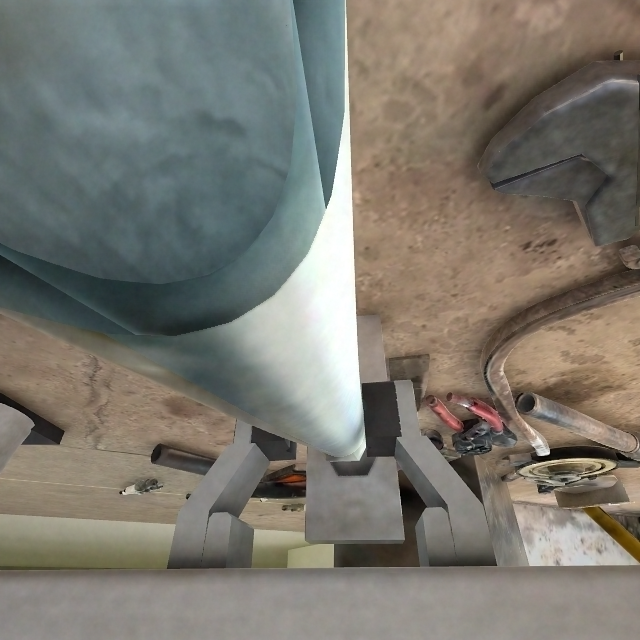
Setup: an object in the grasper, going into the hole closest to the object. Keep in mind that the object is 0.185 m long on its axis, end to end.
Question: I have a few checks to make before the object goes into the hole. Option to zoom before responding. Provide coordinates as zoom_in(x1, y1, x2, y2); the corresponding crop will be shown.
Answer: zoom_in(240, 280, 510, 550)
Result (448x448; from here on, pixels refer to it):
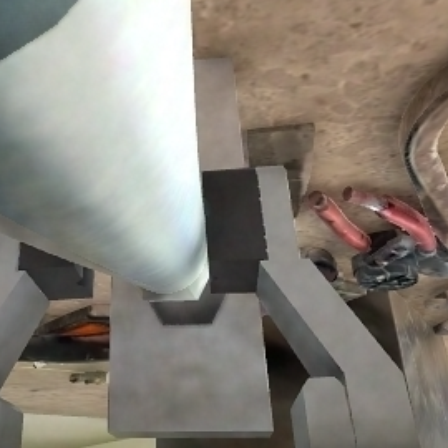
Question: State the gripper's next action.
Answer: Swing the object's back end 13° away from the viewer, pivoting on its leading end. Move the object 2 mm to the right. Then guide it straight in.
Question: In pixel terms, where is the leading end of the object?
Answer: [172, 258]
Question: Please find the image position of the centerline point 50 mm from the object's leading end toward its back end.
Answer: [159, 238]
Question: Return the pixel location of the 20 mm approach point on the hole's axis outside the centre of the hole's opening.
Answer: [181, 261]
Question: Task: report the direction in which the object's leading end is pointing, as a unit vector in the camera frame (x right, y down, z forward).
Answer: [0.12, 0.37, 0.92]
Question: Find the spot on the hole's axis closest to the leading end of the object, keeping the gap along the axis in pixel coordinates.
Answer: [180, 256]
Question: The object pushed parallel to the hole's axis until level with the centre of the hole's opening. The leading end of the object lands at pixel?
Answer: [178, 283]
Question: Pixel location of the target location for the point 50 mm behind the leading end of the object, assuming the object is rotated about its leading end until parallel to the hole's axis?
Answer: [157, 187]
